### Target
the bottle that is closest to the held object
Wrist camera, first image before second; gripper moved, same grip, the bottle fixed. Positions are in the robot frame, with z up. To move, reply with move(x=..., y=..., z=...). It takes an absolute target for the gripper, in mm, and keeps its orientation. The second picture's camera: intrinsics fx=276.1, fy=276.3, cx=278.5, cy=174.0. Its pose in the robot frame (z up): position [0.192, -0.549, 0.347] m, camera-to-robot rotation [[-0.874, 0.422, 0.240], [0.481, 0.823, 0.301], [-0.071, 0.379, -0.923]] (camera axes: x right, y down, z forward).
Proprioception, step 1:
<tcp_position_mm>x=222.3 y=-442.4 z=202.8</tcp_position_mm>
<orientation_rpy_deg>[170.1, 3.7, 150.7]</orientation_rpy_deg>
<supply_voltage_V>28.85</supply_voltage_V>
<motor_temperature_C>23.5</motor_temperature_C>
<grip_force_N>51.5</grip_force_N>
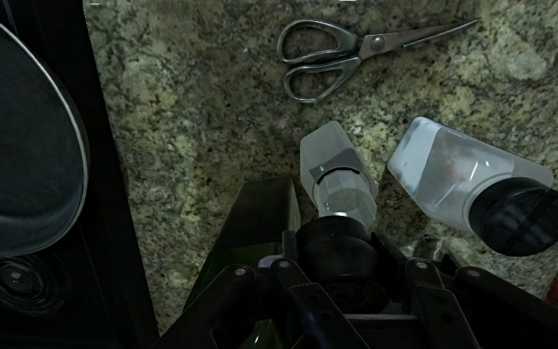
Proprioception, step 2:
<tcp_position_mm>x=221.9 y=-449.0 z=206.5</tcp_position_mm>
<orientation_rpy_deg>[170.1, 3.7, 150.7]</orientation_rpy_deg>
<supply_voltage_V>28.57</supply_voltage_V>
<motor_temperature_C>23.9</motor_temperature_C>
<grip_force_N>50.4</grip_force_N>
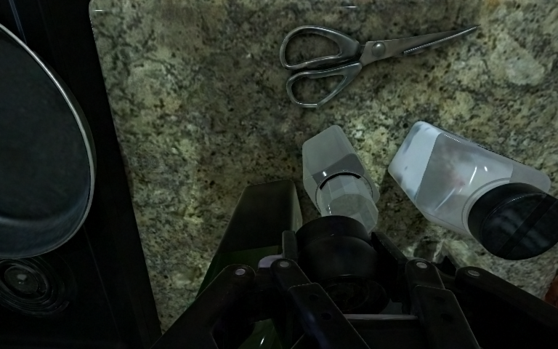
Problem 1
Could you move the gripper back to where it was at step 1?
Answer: move(x=222.3, y=-442.4, z=202.8)
